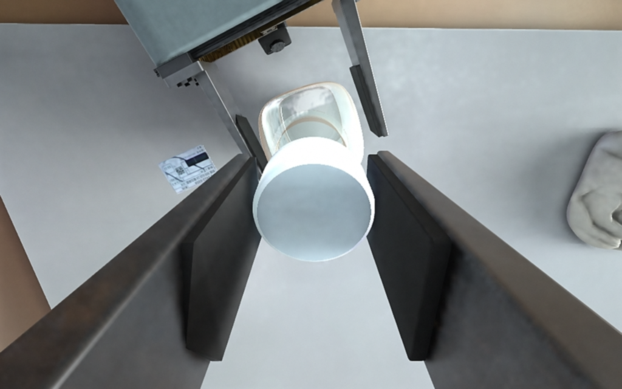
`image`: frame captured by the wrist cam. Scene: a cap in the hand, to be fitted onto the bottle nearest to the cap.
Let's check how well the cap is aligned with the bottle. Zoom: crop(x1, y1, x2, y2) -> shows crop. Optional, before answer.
crop(180, 110, 360, 290)
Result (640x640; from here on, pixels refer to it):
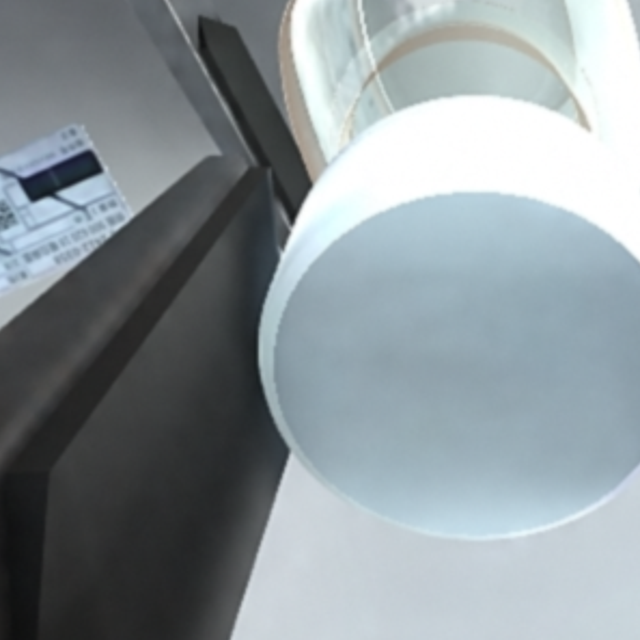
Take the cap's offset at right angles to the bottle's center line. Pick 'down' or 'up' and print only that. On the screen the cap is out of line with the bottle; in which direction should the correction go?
up
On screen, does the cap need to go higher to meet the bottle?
Yes
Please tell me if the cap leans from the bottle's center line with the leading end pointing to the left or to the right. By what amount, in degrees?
1° right
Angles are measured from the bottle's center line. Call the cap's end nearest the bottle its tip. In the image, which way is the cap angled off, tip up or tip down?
Tip up
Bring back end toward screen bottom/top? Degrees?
Toward screen top, 7°
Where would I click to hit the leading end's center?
(475, 272)
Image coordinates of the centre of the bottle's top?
(466, 175)
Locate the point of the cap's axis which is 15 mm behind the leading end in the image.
(475, 347)
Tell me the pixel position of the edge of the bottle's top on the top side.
(466, 38)
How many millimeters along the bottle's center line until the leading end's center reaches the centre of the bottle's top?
Hard to tell when looking along the axis: probably 16 to 28 mm. A look from the side would settle it.
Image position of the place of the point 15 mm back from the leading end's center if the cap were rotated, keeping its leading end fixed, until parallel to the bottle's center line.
(477, 328)
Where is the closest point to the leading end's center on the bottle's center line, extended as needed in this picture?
(468, 228)
